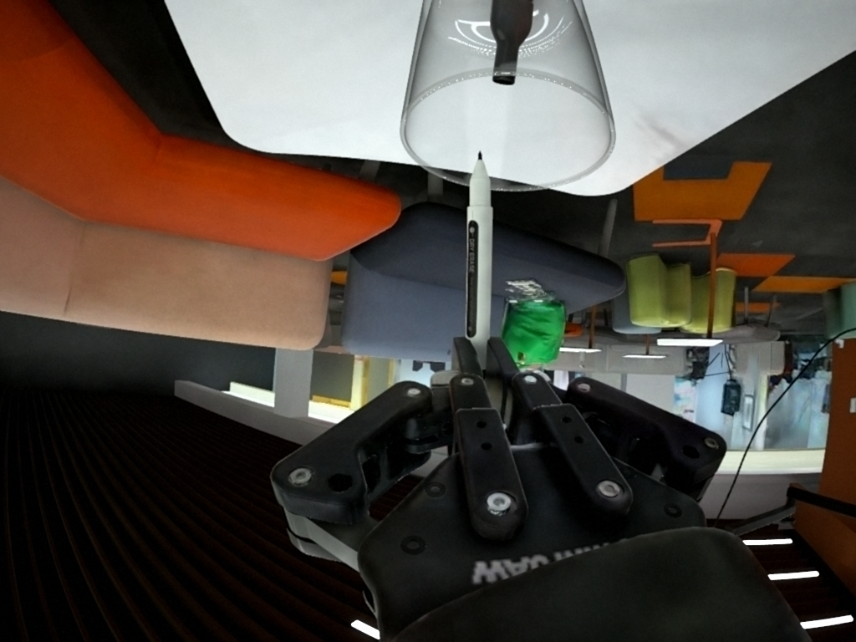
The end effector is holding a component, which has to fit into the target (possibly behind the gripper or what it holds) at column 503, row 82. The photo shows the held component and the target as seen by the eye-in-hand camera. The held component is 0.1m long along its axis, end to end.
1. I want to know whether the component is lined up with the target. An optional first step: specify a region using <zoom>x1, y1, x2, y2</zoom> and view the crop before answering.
<zoom>360, 0, 590, 230</zoom>
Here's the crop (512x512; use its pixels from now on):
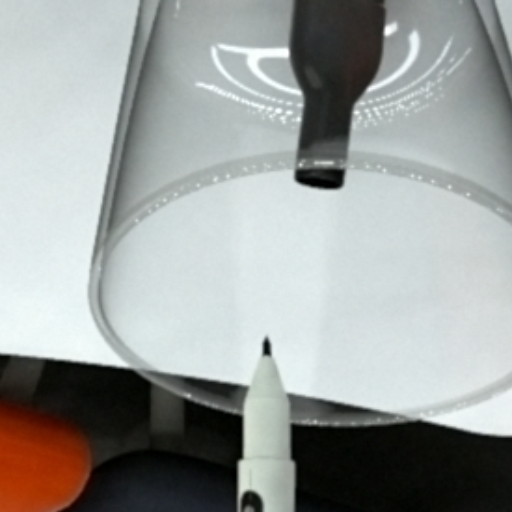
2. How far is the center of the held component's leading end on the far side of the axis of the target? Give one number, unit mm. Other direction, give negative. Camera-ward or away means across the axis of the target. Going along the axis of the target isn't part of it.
-6
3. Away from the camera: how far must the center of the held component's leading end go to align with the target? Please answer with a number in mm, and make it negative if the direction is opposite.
6
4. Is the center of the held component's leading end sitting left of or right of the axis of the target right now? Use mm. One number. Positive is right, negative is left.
-6
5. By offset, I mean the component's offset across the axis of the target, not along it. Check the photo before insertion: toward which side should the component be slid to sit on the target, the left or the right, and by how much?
The right, 6 mm
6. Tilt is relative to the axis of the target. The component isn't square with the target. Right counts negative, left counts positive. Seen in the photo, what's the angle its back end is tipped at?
-7.7°
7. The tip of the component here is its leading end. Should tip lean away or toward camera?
toward
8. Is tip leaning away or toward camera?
away
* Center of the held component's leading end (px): (266, 334)
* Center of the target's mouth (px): (318, 183)
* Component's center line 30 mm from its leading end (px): (266, 483)
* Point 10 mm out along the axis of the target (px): (312, 228)
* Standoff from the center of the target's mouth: 34 mm
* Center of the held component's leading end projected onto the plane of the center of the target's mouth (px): (287, 171)
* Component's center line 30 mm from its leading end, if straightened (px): (246, 482)
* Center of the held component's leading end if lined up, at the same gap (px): (298, 340)
